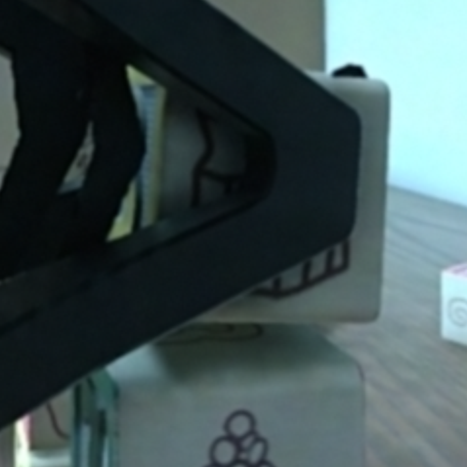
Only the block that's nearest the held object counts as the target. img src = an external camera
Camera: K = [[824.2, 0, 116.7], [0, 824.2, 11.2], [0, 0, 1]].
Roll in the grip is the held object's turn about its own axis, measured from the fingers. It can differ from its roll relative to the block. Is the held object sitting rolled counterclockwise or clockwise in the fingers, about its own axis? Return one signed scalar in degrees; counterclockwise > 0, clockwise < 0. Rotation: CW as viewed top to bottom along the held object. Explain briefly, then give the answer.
Across its bottom, its midline runs from (110, 292) to (319, 297)
Square in the fingers, that would run from (116, 296) to (311, 293)
So it's rolled about 8° clockwise
So: -8
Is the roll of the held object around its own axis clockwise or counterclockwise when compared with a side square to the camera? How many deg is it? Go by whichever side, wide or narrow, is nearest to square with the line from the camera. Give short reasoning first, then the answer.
Across its bottom, its midline runs from (110, 292) to (319, 297)
Square to the camera, that would run from (108, 282) to (333, 308)
So it's rolled about 23° counterclockwise
So: 23° counterclockwise
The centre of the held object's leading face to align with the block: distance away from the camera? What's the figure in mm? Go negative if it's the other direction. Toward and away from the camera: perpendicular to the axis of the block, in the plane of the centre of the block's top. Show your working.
Bottom at (218, 295), block at (203, 330)
Gap along the axis ≈ 4.3 mm
Pushed straight on, it lands at (218, 328)
Its miss has a component of 3.5 px farther from the camera
Scale that way ≈ 2.44 px/mm
Offset = 3.5 / 2.44 = 1.4 mm
So: -1.4
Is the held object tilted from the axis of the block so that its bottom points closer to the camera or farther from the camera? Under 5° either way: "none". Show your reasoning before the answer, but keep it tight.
If it were straight, the held object would be seen about 75° from end-on
It's seen about 78° from end-on
Its top leans 78 - 75 = 3° farther from the camera, so its bottom points closer to the camera
So: none
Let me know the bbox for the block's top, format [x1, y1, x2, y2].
[71, 294, 365, 381]
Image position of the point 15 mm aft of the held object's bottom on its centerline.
(226, 181)
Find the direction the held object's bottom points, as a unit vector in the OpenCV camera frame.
[-0.08, 0.99, -0.10]
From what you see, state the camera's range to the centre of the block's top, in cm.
11.7 cm
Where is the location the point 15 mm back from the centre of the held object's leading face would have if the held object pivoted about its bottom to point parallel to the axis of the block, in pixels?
(219, 181)
